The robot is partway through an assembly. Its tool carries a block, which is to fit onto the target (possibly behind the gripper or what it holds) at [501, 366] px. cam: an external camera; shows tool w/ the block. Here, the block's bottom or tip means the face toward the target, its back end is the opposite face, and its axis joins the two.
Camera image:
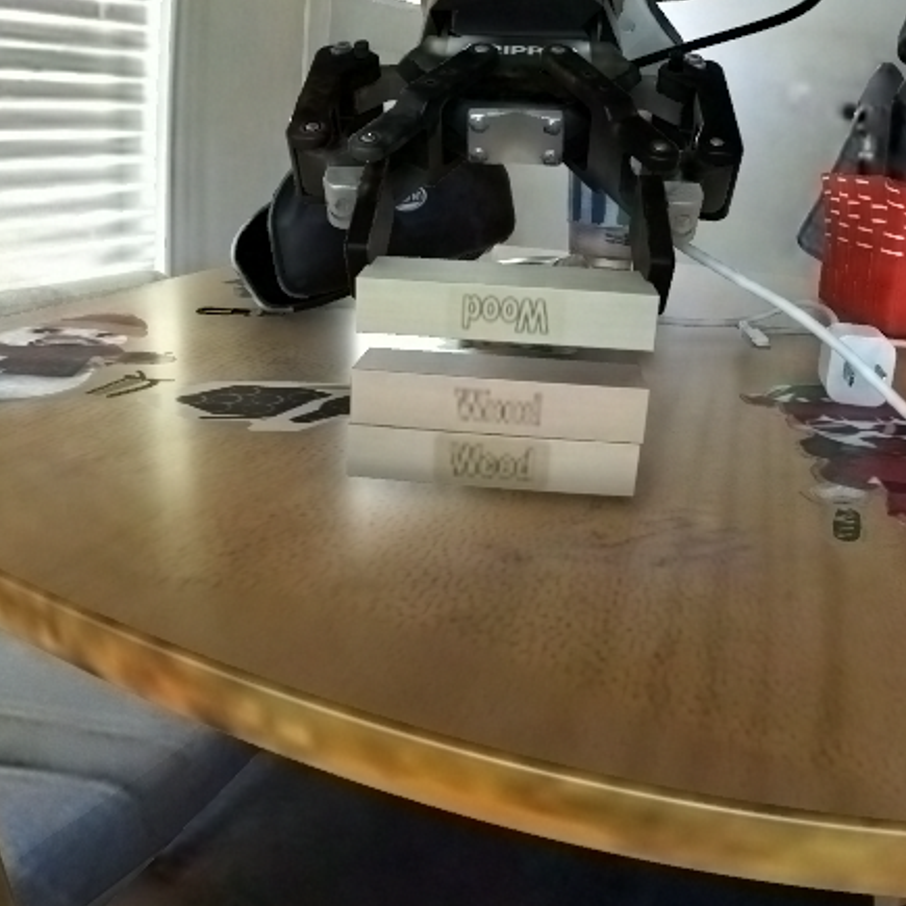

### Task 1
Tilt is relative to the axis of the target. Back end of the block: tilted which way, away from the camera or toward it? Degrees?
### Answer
Toward the camera, 5°
